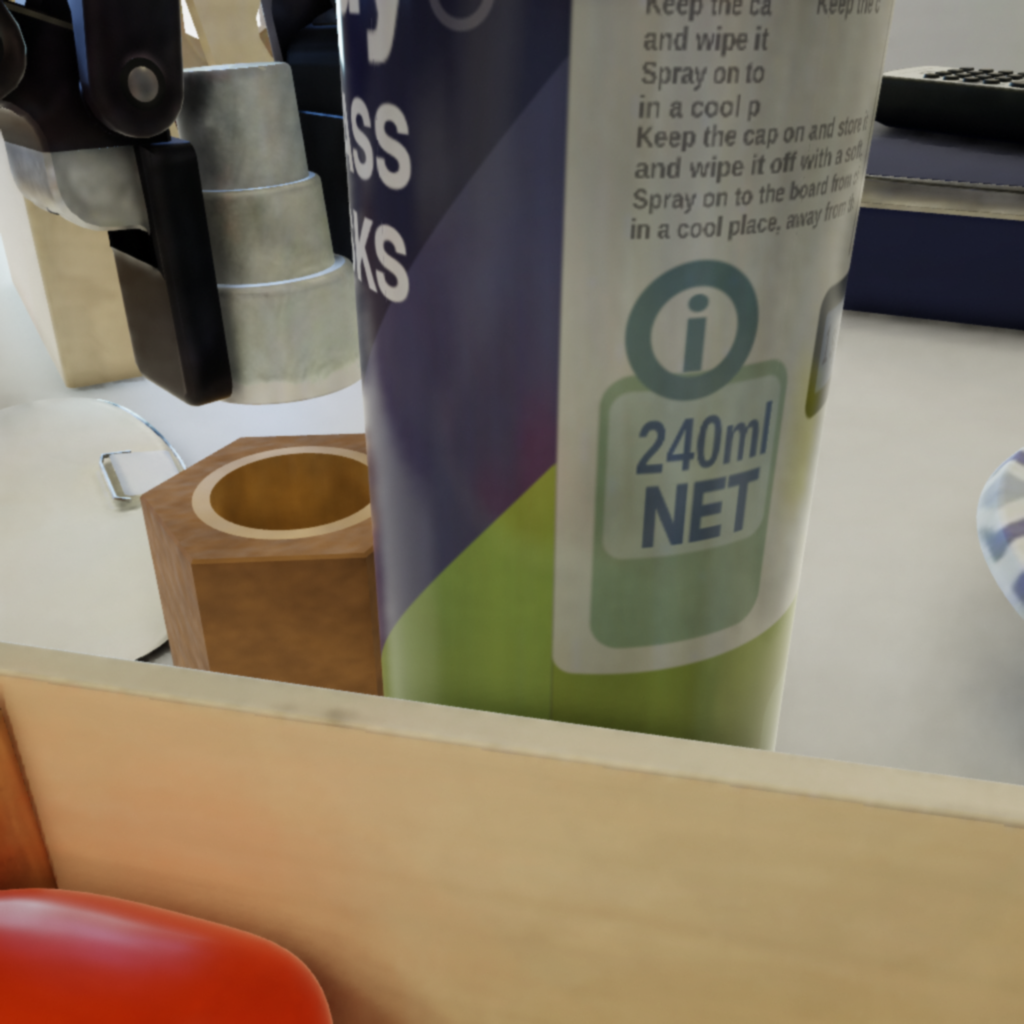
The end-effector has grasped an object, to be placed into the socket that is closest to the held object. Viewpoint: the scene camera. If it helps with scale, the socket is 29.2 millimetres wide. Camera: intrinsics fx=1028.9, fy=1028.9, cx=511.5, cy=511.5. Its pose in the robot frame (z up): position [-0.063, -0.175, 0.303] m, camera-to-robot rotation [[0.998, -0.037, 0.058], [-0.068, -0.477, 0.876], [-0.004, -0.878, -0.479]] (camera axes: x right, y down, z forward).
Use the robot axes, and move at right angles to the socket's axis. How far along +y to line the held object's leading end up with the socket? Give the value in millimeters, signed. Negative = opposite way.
0
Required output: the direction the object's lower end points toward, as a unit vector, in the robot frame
[0.05, -0.04, -1.00]
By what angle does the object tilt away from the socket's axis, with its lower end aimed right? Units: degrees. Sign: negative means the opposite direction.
2
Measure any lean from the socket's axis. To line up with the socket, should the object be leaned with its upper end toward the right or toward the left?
Its upper end should be leaned toward the right.
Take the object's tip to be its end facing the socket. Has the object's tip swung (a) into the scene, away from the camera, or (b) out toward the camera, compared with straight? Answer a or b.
b
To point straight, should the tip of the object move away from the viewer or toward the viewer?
away
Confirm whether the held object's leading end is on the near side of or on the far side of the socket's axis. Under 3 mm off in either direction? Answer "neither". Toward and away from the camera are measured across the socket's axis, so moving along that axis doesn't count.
neither
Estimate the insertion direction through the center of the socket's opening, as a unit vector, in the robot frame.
[0.00, 0.00, -1.00]
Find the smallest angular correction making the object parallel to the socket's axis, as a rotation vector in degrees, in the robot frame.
[2, 3, 0]
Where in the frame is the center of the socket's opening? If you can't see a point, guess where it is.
[295, 488]
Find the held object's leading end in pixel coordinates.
[285, 376]
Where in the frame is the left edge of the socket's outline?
[209, 498]
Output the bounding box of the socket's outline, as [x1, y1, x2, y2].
[210, 453, 379, 530]
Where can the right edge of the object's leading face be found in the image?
[369, 365]
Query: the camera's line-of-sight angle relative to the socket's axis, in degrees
63
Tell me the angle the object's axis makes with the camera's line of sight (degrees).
72
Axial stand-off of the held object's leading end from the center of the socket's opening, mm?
21 mm
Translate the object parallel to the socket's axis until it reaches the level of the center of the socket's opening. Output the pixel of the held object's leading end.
[298, 489]
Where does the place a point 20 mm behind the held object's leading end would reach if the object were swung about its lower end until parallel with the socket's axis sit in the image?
[271, 255]
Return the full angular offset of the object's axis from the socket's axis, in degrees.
4
